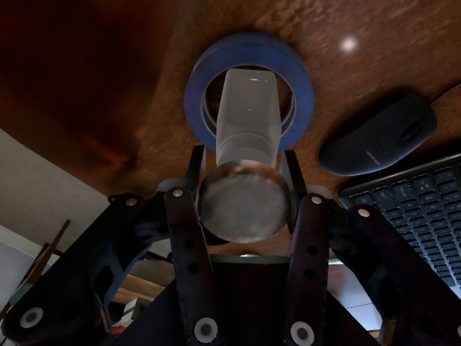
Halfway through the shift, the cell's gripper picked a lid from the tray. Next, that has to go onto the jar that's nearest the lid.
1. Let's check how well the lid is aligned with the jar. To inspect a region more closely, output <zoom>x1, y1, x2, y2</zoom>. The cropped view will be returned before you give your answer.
<zoom>150, 90, 320, 260</zoom>
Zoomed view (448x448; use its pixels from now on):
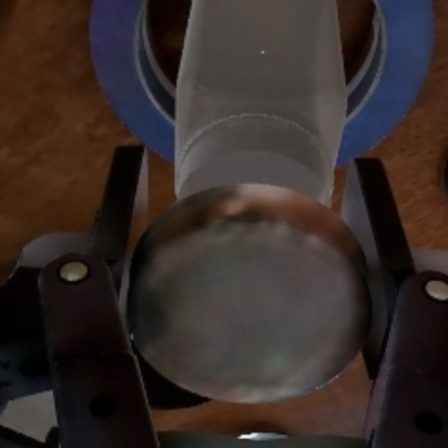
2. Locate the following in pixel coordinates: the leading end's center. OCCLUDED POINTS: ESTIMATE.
(247, 283)
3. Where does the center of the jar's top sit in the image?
(252, 212)
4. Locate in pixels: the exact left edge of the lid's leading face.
(129, 279)
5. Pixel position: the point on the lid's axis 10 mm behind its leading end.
(247, 319)
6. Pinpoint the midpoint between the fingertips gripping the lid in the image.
(244, 182)
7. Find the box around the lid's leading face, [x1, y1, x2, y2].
[130, 181, 367, 367]
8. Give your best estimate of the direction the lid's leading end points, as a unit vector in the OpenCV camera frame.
[0.06, -0.56, 0.83]
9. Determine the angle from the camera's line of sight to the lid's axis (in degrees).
39.3°
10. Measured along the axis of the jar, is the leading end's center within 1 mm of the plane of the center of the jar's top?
No
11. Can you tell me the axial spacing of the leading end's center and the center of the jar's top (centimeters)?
3.22 cm
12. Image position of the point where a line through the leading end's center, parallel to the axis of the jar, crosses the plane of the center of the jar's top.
(252, 175)
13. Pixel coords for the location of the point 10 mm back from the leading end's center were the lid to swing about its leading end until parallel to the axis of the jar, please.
(246, 325)
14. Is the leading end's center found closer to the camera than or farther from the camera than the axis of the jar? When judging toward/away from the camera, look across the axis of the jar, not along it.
Closer
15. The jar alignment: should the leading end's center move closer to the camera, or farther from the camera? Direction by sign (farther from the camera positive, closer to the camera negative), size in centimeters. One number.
+1.13
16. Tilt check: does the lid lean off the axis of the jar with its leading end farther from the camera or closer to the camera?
Farther
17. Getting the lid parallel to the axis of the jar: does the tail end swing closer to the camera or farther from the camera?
Farther
